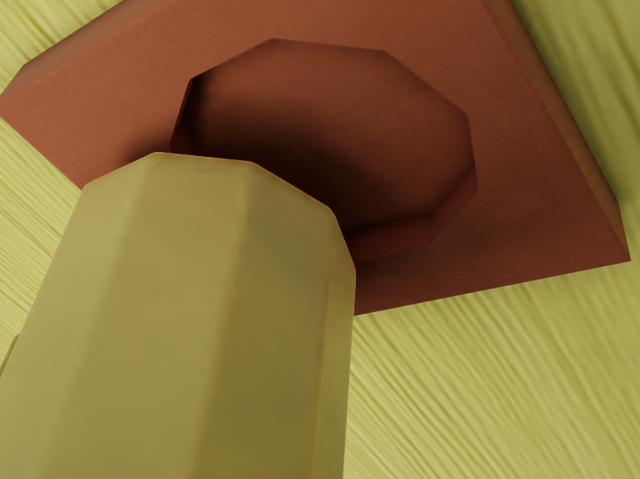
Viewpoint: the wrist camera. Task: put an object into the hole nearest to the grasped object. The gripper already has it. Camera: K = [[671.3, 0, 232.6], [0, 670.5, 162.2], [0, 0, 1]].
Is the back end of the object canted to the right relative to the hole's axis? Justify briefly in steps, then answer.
Leading end at (213,244)
50 mm back along its center line: (172,413)
If it were straight, that would be at (160,407)
The difference has a component of 13.2 px to the right
At about 4.22 px/mm, that's 13.2 / 4.22 = 3.1 mm
Its back end leans asin(3.1 / 50) = 4° that way, so its leading end points to the left
Answer: Yes
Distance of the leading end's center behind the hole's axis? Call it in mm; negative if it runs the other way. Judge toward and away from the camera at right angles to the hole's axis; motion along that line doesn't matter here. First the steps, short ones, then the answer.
Leading end at (213,244), hole at (317,167)
Gap along the axis ≈ 12.3 mm
Pushed straight in, it lands at (223,212)
Its miss has a component of 68.0 px away from the viewer
Scale that way ≈ 2.35 px/mm
Offset = 68.0 / 2.35 = 28.9 mm
Answer: 28.9
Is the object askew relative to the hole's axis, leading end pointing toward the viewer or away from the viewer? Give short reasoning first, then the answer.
If it were straight, the object would be seen about 54° from end-on
It's seen about 55° from end-on
Its back end leans 55 - 54 = 1° away from the viewer, so its leading end points toward the viewer
Answer: Toward
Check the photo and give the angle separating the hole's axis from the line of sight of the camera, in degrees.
45°
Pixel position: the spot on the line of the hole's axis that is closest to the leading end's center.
(310,200)
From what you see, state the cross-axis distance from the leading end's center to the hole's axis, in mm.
36.3 mm
